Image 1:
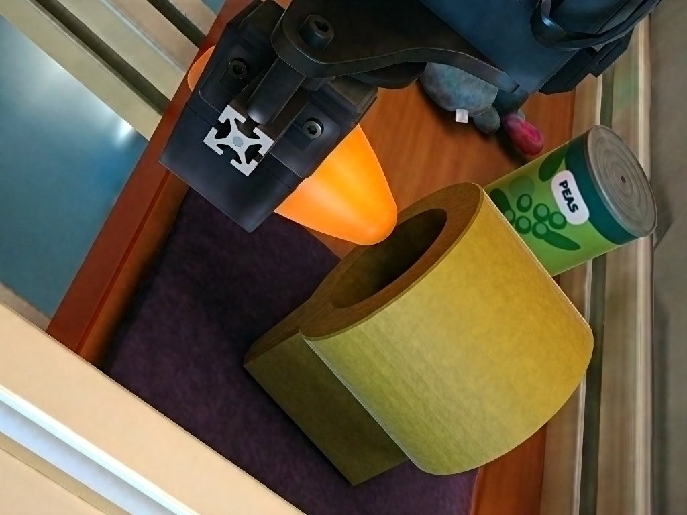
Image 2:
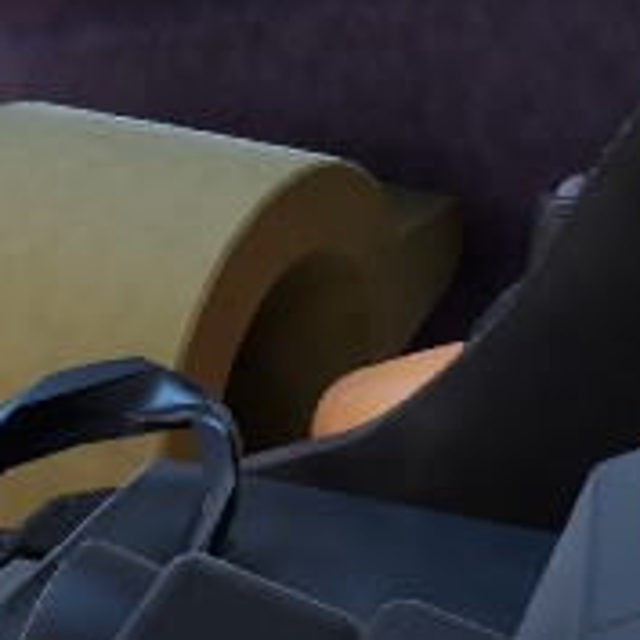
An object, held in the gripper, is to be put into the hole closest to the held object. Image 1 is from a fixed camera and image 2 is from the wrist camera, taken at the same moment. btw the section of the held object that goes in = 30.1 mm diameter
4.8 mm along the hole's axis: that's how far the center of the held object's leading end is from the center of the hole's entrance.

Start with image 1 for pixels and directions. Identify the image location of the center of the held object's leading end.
(388, 234)
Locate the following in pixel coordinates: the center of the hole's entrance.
(387, 257)
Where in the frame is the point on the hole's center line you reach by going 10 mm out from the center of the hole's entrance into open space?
(361, 226)
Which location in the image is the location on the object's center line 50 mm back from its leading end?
(229, 89)
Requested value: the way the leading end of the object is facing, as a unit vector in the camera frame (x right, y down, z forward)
[0.73, 0.65, 0.22]
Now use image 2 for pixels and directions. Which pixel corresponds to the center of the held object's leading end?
(316, 423)
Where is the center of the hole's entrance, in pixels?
(298, 401)
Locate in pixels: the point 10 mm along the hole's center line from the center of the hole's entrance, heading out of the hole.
(375, 423)
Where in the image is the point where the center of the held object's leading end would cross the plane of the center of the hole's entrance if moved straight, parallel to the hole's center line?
(279, 412)
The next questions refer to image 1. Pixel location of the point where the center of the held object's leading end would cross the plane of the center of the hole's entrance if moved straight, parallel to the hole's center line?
(401, 249)
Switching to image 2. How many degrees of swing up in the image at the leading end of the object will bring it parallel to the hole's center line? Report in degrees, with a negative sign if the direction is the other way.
6
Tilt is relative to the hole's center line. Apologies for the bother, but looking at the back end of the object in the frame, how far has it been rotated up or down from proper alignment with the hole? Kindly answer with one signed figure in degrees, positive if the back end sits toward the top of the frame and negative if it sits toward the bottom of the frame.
+6°
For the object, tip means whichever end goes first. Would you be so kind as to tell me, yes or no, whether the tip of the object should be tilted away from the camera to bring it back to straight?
Yes
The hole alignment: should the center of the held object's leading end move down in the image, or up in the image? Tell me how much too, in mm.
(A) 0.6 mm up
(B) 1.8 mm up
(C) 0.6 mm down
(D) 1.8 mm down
B
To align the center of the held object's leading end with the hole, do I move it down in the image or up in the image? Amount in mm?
Up, 1.8 mm
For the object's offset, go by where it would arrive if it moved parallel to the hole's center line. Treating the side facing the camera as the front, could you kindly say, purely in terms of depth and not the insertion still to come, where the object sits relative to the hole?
In front of it
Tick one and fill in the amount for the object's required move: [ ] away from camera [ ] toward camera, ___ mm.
Away from camera, 4.1 mm
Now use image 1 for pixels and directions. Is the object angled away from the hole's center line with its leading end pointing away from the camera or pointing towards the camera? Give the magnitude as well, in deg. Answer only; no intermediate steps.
Towards, 1°
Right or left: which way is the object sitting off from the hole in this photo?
right
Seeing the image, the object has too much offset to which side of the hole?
The right
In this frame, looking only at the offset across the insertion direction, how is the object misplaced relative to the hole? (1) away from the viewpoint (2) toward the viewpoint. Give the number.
2
